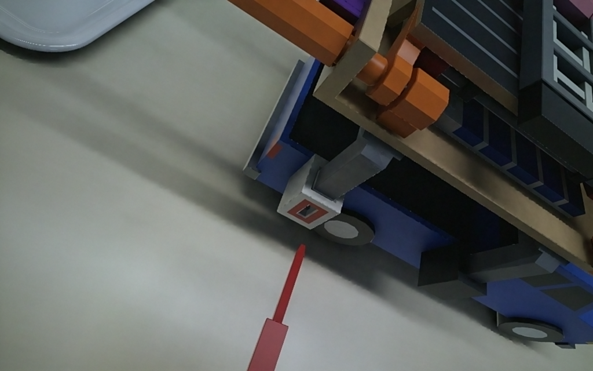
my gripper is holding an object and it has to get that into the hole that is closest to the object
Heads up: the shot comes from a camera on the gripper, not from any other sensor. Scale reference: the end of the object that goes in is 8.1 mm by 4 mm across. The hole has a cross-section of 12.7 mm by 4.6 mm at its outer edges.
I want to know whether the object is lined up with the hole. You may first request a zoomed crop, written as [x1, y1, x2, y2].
[230, 160, 360, 290]
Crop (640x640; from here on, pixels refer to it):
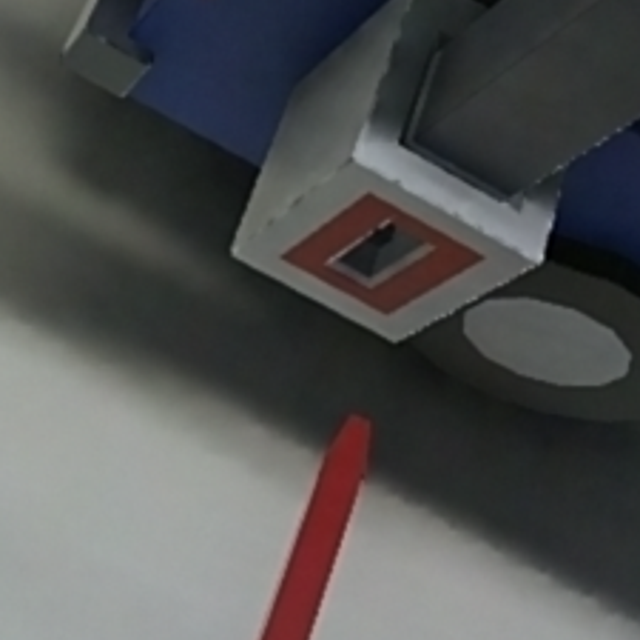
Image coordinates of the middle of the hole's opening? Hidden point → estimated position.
[379, 257]
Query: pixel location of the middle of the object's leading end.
[355, 427]
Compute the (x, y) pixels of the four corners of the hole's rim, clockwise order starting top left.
[329, 265], [389, 224], [431, 248], [369, 287]
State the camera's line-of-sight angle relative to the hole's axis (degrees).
62 degrees
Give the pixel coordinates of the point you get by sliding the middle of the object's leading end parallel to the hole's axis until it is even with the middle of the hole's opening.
[414, 256]
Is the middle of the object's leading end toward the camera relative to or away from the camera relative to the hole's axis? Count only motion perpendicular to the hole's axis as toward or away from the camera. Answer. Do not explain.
Toward
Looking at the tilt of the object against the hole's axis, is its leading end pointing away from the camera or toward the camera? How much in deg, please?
Toward, 1 degree
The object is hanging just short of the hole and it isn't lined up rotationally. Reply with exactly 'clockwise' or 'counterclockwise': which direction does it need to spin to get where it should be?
clockwise
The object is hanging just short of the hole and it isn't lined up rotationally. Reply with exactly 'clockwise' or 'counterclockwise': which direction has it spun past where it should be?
counterclockwise
